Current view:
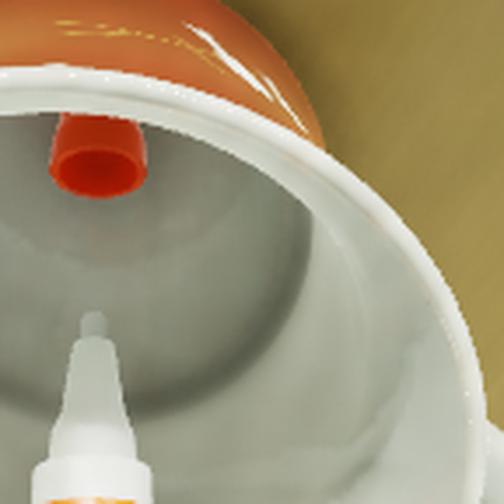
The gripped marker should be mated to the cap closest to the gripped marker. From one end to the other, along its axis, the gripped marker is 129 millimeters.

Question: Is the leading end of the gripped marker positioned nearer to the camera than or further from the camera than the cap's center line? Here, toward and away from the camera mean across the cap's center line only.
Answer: further
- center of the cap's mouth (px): (98, 172)
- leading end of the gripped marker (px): (93, 314)
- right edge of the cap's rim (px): (138, 173)
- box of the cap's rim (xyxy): [58, 149, 138, 194]
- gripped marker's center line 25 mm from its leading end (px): (92, 474)
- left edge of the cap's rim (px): (57, 171)
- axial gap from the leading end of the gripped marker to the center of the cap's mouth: 23.5 mm
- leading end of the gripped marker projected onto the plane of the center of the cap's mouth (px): (96, 180)
